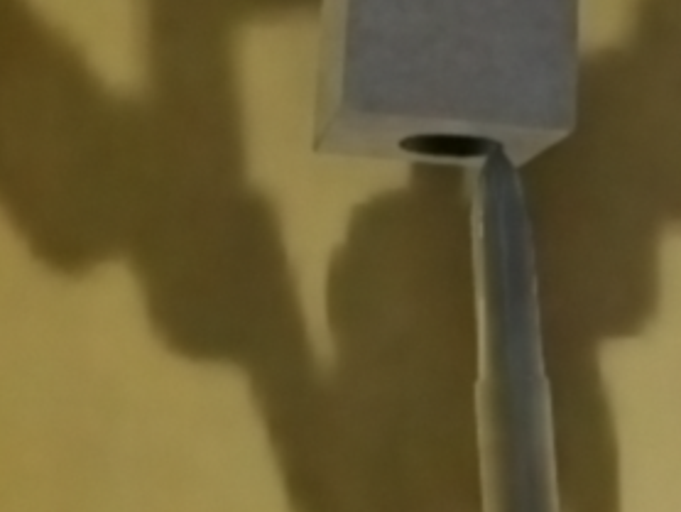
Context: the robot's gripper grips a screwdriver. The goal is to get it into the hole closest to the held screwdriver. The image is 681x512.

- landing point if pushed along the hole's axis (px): (496, 148)
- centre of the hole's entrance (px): (451, 146)
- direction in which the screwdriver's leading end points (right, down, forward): [-0.07, -0.98, 0.17]
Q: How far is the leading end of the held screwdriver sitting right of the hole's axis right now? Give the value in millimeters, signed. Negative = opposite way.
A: +4.3
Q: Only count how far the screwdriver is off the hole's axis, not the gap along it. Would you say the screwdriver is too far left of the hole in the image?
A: No
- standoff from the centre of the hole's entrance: 0.2 mm
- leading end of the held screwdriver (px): (496, 150)
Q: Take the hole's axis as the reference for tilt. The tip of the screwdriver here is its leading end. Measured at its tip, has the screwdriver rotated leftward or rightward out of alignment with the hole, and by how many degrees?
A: Leftward, 5.3°
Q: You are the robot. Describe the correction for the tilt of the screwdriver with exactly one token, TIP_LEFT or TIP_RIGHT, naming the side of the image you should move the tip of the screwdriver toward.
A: TIP_RIGHT
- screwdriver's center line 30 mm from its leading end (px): (518, 472)
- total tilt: 5.6°
